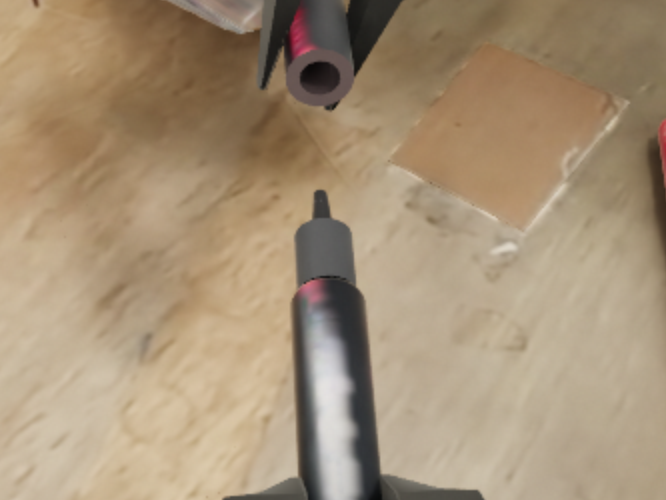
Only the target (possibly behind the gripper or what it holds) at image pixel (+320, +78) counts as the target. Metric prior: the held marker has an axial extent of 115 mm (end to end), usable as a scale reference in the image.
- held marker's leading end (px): (320,193)
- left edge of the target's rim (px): (299,80)
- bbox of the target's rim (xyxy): [299, 61, 340, 94]
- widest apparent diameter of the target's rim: 41 px
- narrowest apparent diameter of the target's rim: 34 px
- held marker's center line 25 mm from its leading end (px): (326,285)
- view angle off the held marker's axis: 46°
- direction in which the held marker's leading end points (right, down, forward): [-0.02, -0.71, 0.71]
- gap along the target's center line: 31.8 mm
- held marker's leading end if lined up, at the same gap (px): (329,165)
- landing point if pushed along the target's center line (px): (311,104)

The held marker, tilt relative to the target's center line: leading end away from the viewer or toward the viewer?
toward

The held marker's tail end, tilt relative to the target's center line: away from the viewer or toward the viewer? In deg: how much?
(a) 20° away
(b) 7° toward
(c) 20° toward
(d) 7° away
d

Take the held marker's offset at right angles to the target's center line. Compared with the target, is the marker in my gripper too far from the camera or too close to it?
It's too far from the camera.

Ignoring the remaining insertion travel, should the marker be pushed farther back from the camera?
No.

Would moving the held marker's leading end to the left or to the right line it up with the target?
right
